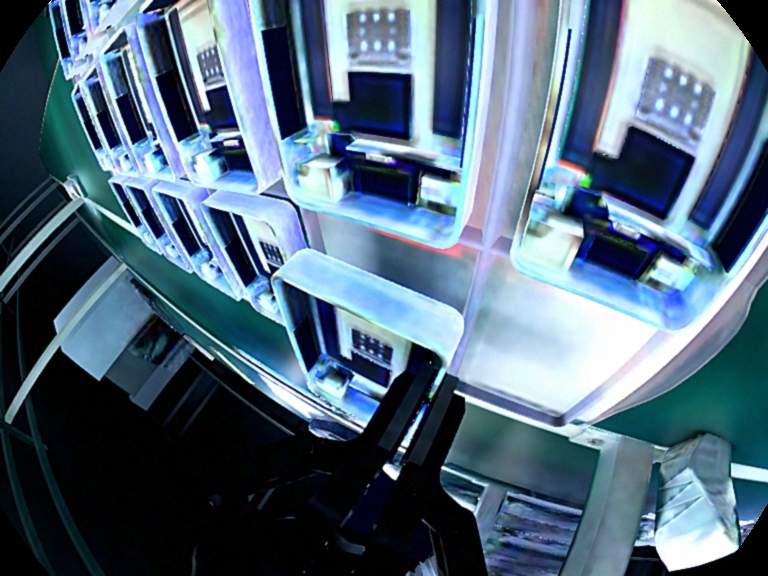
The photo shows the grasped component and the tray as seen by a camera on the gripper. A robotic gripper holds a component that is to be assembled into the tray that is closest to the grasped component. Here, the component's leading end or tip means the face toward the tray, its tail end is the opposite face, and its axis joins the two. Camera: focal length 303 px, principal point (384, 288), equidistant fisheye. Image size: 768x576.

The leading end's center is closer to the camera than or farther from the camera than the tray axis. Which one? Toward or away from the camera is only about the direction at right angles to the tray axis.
Closer

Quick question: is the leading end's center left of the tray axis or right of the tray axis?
Right

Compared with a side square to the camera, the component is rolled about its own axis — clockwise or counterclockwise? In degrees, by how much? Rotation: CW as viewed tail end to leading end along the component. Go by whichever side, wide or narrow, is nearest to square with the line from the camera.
Counterclockwise, 14°

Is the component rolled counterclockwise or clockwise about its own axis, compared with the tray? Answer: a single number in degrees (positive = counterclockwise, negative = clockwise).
-5

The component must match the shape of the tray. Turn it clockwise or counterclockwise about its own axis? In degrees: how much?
Counterclockwise, 5°

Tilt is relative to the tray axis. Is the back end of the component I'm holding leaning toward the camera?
Yes.

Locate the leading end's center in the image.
(373, 351)

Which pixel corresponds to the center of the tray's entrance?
(386, 311)

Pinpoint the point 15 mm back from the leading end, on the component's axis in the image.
(357, 376)

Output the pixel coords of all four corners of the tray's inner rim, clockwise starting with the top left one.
(301, 201), (481, 250), (445, 385), (341, 340)

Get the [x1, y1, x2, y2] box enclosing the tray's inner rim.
[301, 201, 481, 385]

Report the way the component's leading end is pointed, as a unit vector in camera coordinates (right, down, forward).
[0.46, -0.64, 0.61]

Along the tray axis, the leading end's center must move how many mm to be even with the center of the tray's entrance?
26.1 mm

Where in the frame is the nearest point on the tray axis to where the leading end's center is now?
(362, 350)

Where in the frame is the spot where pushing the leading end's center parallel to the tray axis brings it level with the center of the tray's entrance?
(397, 312)
